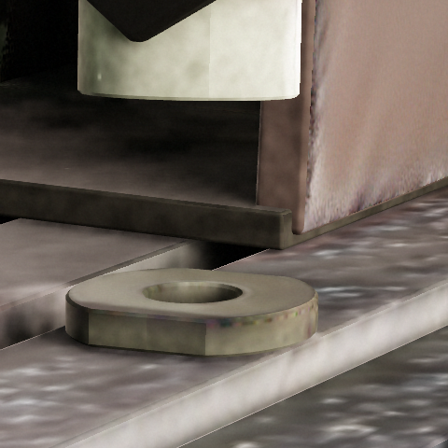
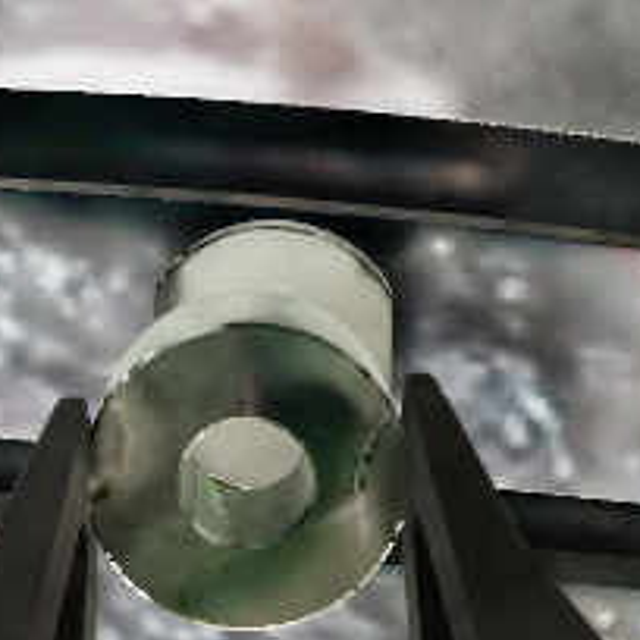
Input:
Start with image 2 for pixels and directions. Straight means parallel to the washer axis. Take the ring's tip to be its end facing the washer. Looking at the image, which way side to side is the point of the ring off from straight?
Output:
Left
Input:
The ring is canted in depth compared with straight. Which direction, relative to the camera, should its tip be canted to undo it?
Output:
Toward the camera
